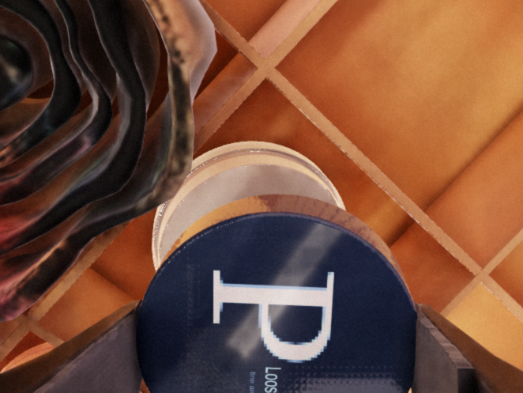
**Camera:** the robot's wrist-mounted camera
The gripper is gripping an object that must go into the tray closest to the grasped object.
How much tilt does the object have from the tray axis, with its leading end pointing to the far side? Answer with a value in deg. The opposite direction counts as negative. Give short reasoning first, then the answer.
Leading end at (280, 318)
10 mm back along its center line: (278, 339)
If it were straight, that would be at (287, 339)
The difference has a component of 3.0 px to the near side
At about 3.77 px/mm, that's 3.0 / 3.77 = 0.8 mm
Its rear end leans asin(0.8 / 10) = 5° that way, so its leading end points to the far side
Answer: 5
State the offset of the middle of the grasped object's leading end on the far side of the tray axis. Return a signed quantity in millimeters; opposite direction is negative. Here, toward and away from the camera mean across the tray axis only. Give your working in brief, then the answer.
Leading end at (280, 318), tray at (271, 298)
Gap along the axis ≈ 8.0 mm
Pushed straight in, it lands at (275, 302)
Its miss has a component of 5.0 px to the far side
Scale that way ≈ 3.44 px/mm
Offset = 5.0 / 3.44 = 1.5 mm
Answer: 1.5
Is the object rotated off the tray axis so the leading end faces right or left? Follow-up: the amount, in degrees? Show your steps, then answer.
Leading end at (280, 318)
10 mm back along its center line: (278, 339)
If it were straight, that would be at (287, 339)
The difference has a component of 8.4 px left
At about 4.37 px/mm, that's 8.4 / 4.37 = 1.9 mm
Its rear end leans asin(1.9 / 10) = 11° that way, so its leading end points right
Answer: right, 11 deg
